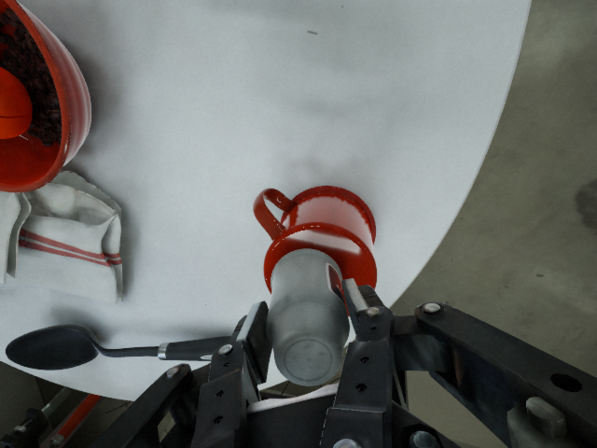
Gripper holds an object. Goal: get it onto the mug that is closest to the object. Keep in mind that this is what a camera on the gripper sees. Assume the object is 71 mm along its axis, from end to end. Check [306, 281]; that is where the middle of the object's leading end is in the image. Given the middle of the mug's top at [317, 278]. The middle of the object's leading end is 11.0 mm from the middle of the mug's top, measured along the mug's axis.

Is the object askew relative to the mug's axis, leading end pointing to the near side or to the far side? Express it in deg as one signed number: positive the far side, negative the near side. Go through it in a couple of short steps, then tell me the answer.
Leading end at [306, 281]
50 mm back along its center line: [306, 328]
If it were straight, that would be at [292, 340]
The difference has a component of 13.7 px to the near side
At about 1.6 px/mm, that's 13.7 / 1.6 = 8.6 mm
Its tail end leans asin(8.6 / 50) = 10° that way, so its leading end points to the far side
Answer: 10
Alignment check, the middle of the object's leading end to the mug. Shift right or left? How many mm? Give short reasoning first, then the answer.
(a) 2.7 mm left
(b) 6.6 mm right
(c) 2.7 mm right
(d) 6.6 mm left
Leading end at [306, 281], mug at [317, 278]
Gap along the axis ≈ 11.0 mm
Pushed straight on, it lands at [308, 272]
Its miss has a component of 9.7 px left
Scale that way ≈ 1.47 px/mm
Offset = 9.7 / 1.47 = 6.6 mm
Answer: b
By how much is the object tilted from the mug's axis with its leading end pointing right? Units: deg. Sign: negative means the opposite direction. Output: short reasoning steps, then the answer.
Leading end at [306, 281]
50 mm back along its center line: [306, 328]
If it were straight, that would be at [292, 340]
The difference has a component of 11.7 px right
At about 2.12 px/mm, that's 11.7 / 2.12 = 5.5 mm
Its tail end leans asin(5.5 / 50) = 6° that way, so its leading end points left
Answer: -6
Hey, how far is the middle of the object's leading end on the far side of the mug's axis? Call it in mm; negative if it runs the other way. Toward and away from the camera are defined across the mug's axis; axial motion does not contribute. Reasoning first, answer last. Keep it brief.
Leading end at [306, 281], mug at [317, 278]
Gap along the axis ≈ 11.0 mm
Pushed straight on, it lands at [308, 272]
Its miss has a component of 4.3 px to the near side
Scale that way ≈ 1.24 px/mm
Offset = 4.3 / 1.24 = 3.5 mm
Answer: -3.5
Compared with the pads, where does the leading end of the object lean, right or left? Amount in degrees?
1 degree right
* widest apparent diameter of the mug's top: 112 px
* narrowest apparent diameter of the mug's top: 95 px
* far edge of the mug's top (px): [307, 321]
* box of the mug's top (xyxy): [263, 226, 375, 322]
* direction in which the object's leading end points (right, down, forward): [0.03, -0.24, 0.97]
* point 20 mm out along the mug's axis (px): [314, 296]
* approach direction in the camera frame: [0.17, -0.38, 0.91]
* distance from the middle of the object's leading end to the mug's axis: 7.4 mm
